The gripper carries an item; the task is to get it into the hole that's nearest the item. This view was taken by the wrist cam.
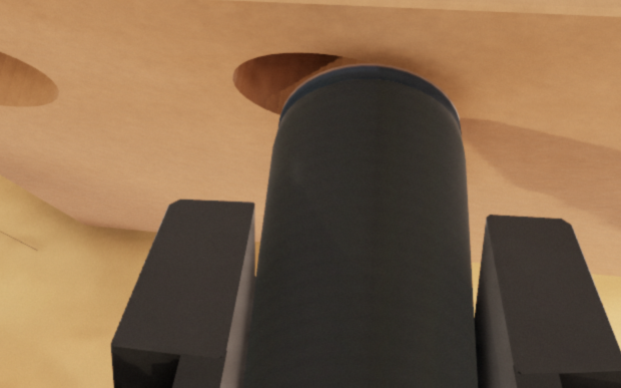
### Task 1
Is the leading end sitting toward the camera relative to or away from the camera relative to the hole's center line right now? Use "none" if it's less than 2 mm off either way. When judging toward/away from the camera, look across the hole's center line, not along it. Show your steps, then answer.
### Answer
Leading end at (369, 128), hole at (333, 95)
Gap along the axis ≈ 5.1 mm
Pushed straight in, it lands at (376, 84)
Its miss has a component of 16.9 px toward the camera
Scale that way ≈ 3.19 px/mm
Offset = 16.9 / 3.19 = 5.3 mm
So: Toward

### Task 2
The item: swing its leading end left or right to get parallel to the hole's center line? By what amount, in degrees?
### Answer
Right, 4°

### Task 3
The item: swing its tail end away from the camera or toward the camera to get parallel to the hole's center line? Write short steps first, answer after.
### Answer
If it were straight, the item would be seen about 71° from end-on
It's seen about 48° from end-on
Its tail end leans 71 - 48 = 23° toward the camera, so its leading end points away from the camera
So: Away

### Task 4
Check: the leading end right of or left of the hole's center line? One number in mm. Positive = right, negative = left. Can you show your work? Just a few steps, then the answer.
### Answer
Leading end at (369, 128), hole at (333, 95)
Gap along the axis ≈ 5.1 mm
Pushed straight in, it lands at (376, 84)
Its miss has a component of 40.2 px right
Scale that way ≈ 8.92 px/mm
Offset = 40.2 / 8.92 = 4.5 mm
So: +4.5
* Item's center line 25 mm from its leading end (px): (361, 334)
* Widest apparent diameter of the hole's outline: 205 px
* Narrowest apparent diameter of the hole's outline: 72 px
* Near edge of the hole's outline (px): (337, 55)
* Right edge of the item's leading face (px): (459, 137)
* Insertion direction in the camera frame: [0.13, -0.91, 0.38]
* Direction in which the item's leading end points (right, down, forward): [0.03, -0.70, 0.72]
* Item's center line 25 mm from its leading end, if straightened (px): (335, 367)
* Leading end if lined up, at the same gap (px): (327, 137)
